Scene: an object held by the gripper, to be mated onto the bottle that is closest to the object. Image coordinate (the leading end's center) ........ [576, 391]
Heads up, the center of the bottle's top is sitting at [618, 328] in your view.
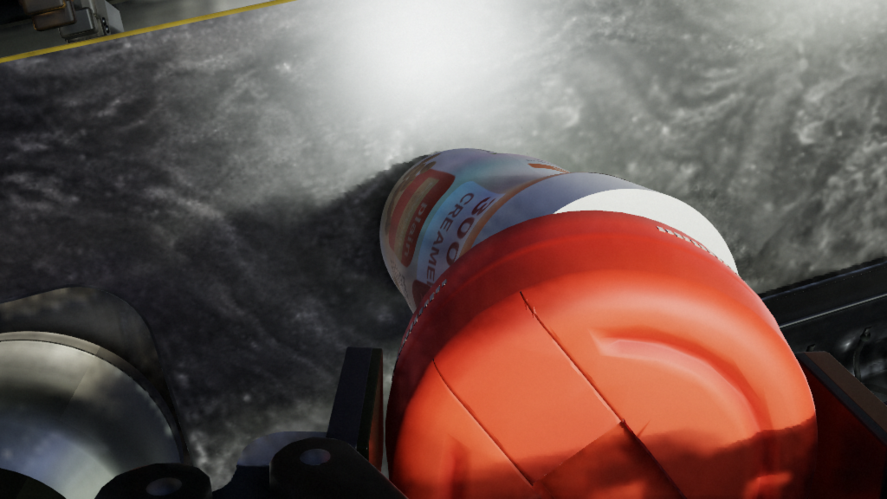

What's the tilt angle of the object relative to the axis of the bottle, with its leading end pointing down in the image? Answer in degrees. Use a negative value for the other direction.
-9.5
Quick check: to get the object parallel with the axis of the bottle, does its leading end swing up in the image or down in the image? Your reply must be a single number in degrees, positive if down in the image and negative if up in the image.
9.5
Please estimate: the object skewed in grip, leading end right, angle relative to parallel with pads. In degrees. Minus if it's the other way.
0.5
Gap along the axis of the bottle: 33.0 mm
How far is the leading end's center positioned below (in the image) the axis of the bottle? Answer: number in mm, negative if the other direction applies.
2.7
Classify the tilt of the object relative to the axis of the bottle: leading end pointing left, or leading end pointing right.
Right
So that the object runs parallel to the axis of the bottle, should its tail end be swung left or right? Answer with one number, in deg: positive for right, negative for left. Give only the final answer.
12.4
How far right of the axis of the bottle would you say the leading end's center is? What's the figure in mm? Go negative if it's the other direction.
-23.8
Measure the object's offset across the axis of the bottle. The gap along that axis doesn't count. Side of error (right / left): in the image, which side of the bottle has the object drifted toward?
Left
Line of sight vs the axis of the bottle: 29.0°
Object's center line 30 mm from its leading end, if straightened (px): [645, 451]
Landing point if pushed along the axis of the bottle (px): [524, 345]
